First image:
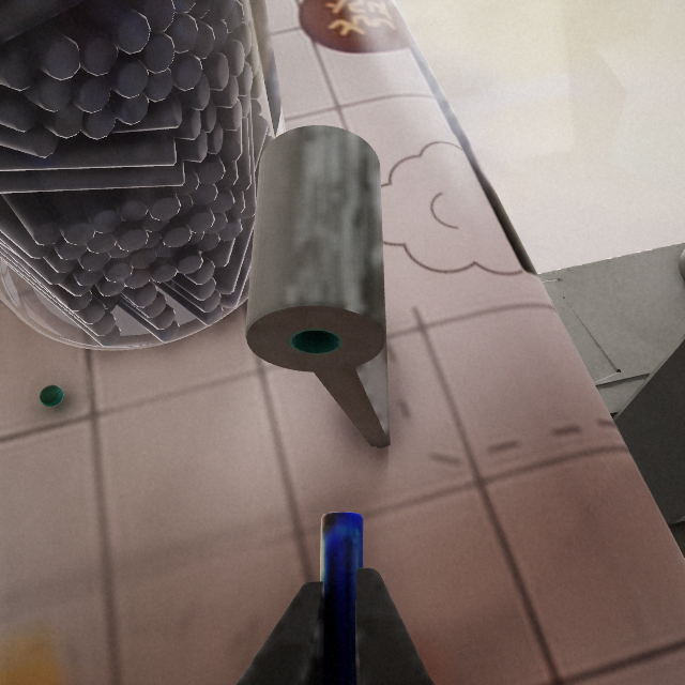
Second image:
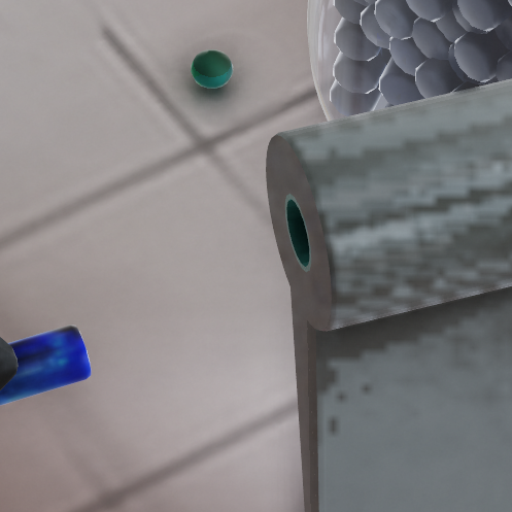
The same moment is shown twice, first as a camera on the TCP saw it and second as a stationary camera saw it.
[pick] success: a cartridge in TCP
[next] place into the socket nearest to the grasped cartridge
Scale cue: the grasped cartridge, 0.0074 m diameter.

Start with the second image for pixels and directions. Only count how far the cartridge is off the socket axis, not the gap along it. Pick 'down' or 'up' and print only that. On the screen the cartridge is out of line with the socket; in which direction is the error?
down

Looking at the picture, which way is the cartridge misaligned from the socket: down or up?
Down

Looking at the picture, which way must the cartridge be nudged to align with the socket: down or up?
Up

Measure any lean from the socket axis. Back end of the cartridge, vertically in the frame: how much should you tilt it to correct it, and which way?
3.3°, up

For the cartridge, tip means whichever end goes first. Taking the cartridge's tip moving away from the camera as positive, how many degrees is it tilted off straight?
-5.1°

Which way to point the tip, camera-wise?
Away from the camera.

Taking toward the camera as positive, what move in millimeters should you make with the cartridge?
3 mm

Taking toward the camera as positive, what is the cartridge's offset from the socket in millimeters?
-3 mm
